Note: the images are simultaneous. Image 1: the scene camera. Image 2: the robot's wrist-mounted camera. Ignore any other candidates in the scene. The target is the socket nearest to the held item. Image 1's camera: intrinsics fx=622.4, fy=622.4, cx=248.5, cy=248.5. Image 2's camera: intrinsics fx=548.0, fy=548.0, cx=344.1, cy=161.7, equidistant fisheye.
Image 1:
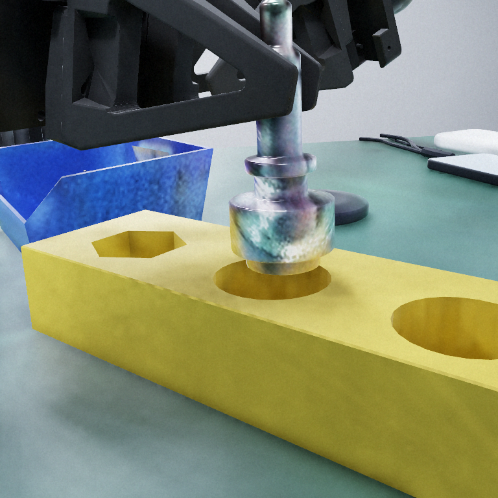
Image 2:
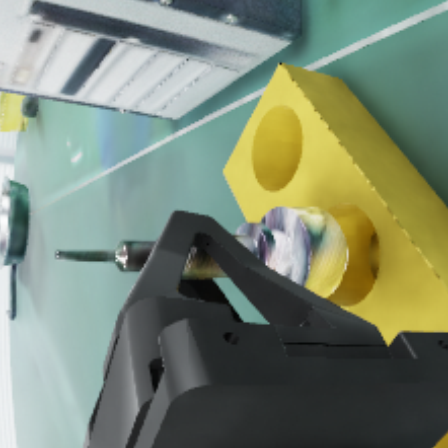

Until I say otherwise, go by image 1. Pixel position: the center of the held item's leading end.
[283, 263]

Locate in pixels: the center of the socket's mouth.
[272, 276]

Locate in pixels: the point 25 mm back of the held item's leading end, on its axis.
[281, 193]

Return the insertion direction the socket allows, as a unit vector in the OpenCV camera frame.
[0.02, 0.95, 0.32]

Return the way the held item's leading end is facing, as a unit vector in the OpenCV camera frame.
[0.05, 0.95, 0.29]

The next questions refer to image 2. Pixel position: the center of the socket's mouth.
[342, 255]

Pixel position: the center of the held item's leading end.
[326, 253]

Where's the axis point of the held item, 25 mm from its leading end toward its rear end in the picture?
[275, 254]

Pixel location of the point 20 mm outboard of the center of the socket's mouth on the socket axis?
[302, 255]

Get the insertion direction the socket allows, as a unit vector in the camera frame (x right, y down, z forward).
[0.74, 0.11, 0.67]

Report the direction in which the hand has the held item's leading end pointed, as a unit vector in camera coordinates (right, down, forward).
[0.72, 0.09, 0.69]

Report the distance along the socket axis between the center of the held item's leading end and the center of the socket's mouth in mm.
5.0 mm

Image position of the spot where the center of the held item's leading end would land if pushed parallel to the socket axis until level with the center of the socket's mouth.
[335, 253]

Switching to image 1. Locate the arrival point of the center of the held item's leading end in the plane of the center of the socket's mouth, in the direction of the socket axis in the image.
[283, 276]

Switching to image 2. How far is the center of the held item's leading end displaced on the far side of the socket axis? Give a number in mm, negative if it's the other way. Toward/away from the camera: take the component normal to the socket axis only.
3.9

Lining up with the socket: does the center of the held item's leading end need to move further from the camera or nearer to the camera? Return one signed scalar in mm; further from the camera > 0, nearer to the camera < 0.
-3.9

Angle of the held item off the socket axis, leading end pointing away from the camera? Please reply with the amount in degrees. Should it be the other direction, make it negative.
1

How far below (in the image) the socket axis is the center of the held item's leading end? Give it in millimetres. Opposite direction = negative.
-0.8

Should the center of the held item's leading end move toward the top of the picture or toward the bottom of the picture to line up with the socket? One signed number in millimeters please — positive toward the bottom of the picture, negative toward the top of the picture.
0.8

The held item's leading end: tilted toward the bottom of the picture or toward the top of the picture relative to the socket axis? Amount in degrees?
up, 1°

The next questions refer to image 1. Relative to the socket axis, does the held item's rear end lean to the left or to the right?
left

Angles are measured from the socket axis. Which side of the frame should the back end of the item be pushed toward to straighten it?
Right
